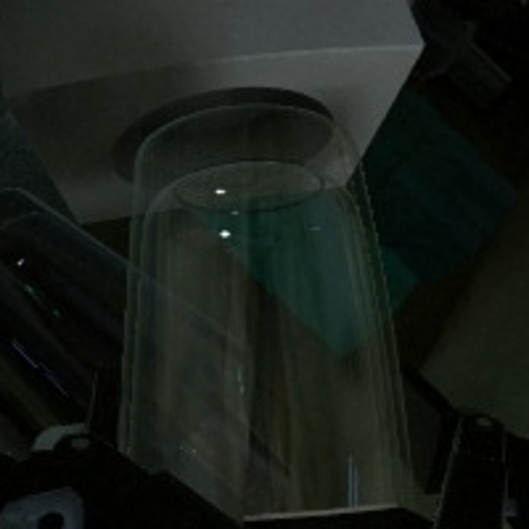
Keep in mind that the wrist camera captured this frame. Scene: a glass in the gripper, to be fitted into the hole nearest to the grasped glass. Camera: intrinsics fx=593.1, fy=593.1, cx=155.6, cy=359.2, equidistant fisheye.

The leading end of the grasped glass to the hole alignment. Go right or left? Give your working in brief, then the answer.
Leading end at x=245, y=149, hole at x=223, y=147
Gap along the axis ≈ 4.5 mm
Pushed straight in, it lands at x=242, y=136
Its miss has a component of 21.0 px right
Scale that way ≈ 3.38 px/mm
Offset = 21.0 / 3.38 = 6.2 mm
Final answer: Left
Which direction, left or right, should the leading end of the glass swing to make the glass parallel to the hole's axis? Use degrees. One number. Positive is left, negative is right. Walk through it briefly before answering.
Leading end at x=245, y=149
50 mm back along its center line: x=257, y=321
If it were straight, that would be at x=278, y=318
The difference has a component of 21.2 px left
At about 3.7 px/mm, that's 21.2 / 3.7 = 5.7 mm
Its back end leans asin(5.7 / 50) = 7° that way, so its leading end points right
Final answer: 7
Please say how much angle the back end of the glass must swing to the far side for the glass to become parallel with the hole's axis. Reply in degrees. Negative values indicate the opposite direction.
-2
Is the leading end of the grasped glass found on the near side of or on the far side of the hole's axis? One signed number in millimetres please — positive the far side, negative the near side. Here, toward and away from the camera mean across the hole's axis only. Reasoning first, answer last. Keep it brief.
Leading end at x=245, y=149, hole at x=223, y=147
Gap along the axis ≈ 4.5 mm
Pushed straight in, it lands at x=242, y=136
Its miss has a component of 8.0 px to the near side
Scale that way ≈ 1.47 px/mm
Offset = 8.0 / 1.47 = 5.4 mm
Final answer: -5.4
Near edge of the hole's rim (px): x=208, y=91
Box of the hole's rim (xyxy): [110, 86, 334, 192]
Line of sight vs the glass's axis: 66°
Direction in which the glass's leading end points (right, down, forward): [-0.04, -1.00, 0.07]
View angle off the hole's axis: 64°
